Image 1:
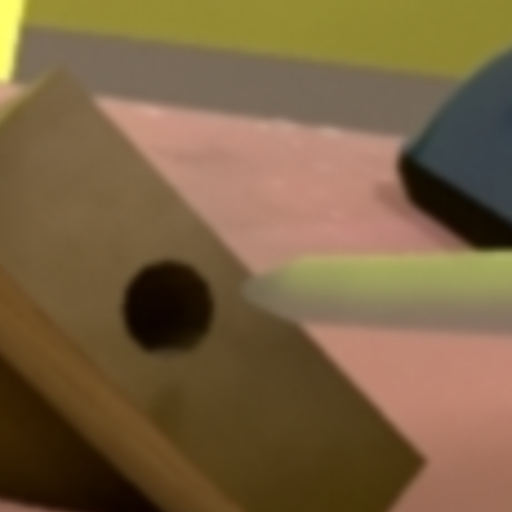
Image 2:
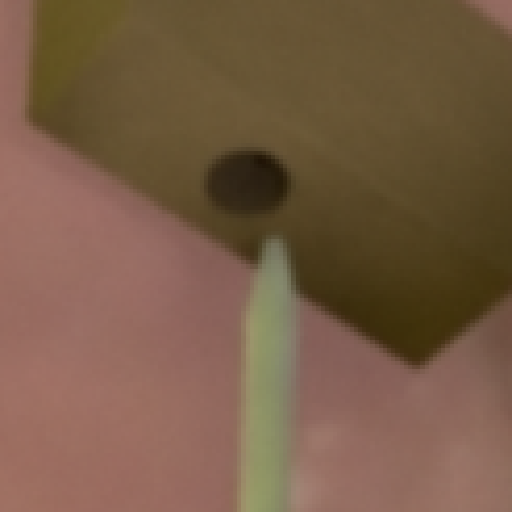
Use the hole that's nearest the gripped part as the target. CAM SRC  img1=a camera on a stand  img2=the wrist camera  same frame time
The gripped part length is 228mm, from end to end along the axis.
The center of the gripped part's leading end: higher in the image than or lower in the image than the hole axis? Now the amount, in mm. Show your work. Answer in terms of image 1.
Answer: Leading end at [252, 289], hole at [168, 308]
Gap along the axis ≈ 8.4 mm
Pushed straight in, it lands at [201, 291]
Its miss has a component of 17.5 px up in the image
Scale that way ≈ 13.2 px/mm
Offset = 17.5 / 13.2 = 1.3 mm
=> 1.3 mm higher
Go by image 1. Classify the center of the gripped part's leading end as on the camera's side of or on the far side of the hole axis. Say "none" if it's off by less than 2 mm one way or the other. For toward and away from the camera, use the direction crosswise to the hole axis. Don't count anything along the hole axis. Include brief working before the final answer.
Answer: Image 1: leading end at [252, 289], hole at [168, 308]
Image 2: leading end at [274, 244], hole at [247, 183]
Let g be the gap along the axis, d the offset away from image 1's camera, and s the offset downward in image 1
s ≈ -1.3 mm
In image 1 it looks 5.7 mm out along the axis: 0.39 g + 0.92 d + 0.02 s = 5.7
In image 2 it looks 4.7 mm out along the axis: 0.7 g - 0.09 d + 0.71 s = 4.7
Solving: g = 8.4 mm, d = 2.7 mm
=> far side
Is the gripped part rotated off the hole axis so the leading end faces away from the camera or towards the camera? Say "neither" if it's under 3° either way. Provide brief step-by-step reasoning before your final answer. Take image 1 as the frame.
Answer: Leading end at [252, 289]
10 mm back along its center line: [326, 291]
If it were straight, that would be at [326, 287]
The difference has a component of 0.2 px towards the camera
At about 14.18 px/mm, that's 0.2 / 14.18 = 0.0 mm
Its rear end leans asin(0.0 / 10) = 0° that way
=> neither
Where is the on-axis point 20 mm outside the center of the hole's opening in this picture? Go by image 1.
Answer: [301, 309]
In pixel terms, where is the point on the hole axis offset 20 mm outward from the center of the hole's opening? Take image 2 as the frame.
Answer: [240, 363]
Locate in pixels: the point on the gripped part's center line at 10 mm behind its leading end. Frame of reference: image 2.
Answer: [271, 338]
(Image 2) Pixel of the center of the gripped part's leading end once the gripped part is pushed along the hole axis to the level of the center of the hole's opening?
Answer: [277, 169]
